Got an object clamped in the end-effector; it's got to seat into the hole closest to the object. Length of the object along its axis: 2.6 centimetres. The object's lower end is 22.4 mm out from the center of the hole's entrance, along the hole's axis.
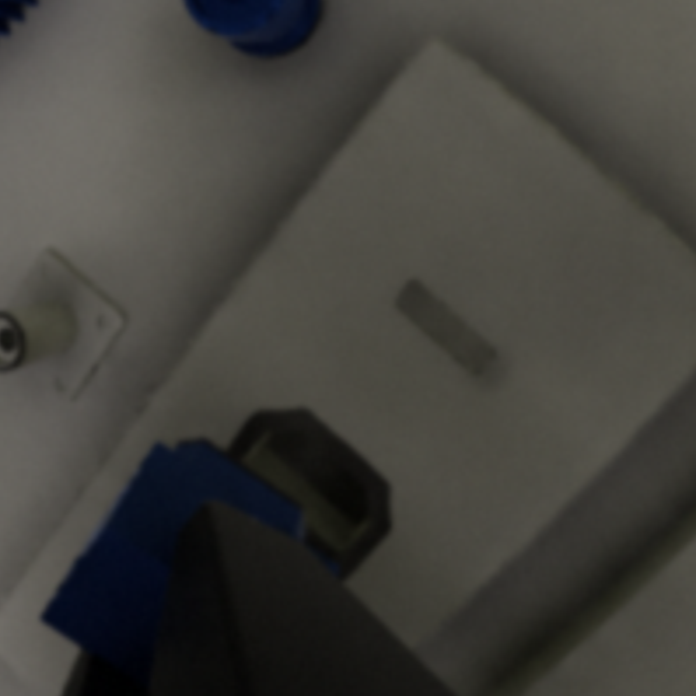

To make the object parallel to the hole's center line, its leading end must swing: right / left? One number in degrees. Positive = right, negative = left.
10
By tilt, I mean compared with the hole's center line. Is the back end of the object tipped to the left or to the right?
right
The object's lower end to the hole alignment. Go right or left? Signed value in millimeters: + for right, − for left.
2.8
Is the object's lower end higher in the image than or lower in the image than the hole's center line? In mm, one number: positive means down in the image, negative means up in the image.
-5.5
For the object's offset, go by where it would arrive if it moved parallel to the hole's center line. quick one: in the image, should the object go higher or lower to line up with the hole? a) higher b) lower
b
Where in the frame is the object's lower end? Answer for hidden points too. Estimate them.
(233, 497)
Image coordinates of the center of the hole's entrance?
(311, 486)
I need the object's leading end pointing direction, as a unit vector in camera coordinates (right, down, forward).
[0.16, -0.40, 0.90]
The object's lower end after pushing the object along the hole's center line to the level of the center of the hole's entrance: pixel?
(291, 444)
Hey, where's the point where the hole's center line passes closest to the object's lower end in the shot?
(258, 548)
